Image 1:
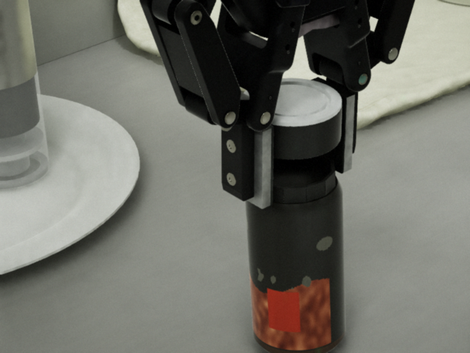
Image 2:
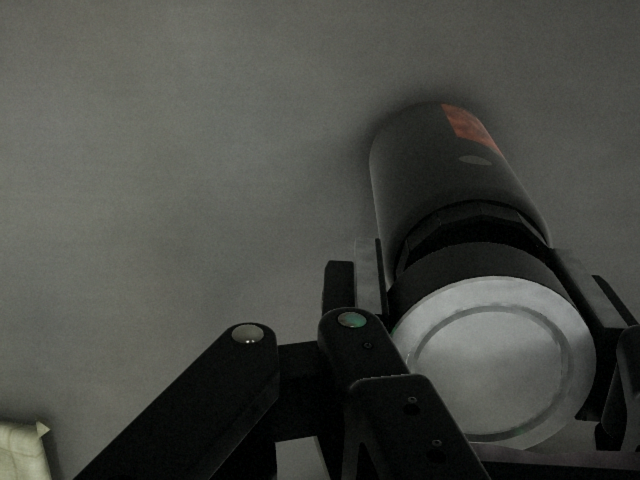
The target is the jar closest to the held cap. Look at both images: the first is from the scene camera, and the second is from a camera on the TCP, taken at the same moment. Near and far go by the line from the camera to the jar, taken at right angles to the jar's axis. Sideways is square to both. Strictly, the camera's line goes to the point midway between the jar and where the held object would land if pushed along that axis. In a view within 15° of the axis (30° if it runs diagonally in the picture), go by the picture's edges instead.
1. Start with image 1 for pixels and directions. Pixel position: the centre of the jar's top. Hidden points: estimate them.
(292, 168)
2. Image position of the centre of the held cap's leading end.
(290, 135)
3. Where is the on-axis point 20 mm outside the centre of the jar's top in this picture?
(290, 124)
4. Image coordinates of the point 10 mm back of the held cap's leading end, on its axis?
(291, 114)
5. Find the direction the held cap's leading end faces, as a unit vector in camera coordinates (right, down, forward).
[0.01, 0.87, 0.49]
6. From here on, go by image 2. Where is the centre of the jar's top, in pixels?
(476, 284)
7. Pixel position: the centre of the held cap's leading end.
(472, 328)
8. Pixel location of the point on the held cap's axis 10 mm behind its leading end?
(481, 355)
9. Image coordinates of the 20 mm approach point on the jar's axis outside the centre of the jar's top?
(495, 336)
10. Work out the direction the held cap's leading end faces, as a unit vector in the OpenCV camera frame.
[0.03, -0.41, 0.91]
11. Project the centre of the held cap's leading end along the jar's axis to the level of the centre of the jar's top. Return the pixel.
(461, 296)
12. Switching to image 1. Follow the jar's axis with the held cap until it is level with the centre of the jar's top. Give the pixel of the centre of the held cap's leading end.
(291, 163)
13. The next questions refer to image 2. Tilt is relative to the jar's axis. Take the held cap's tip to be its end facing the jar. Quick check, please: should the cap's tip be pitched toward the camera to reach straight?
Yes
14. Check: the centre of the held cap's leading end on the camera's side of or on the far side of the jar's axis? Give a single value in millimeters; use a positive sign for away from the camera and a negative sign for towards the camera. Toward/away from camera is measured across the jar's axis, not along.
+2.0
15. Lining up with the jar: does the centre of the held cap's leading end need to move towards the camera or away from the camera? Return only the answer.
towards
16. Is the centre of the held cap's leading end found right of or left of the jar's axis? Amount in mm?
4.0 mm left
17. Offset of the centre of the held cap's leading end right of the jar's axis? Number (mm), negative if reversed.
-4.0
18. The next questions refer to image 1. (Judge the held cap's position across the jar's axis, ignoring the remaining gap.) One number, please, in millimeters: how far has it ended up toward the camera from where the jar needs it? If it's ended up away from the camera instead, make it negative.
-4.5 mm
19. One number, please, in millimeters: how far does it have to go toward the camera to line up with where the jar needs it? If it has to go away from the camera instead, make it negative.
+4.5 mm
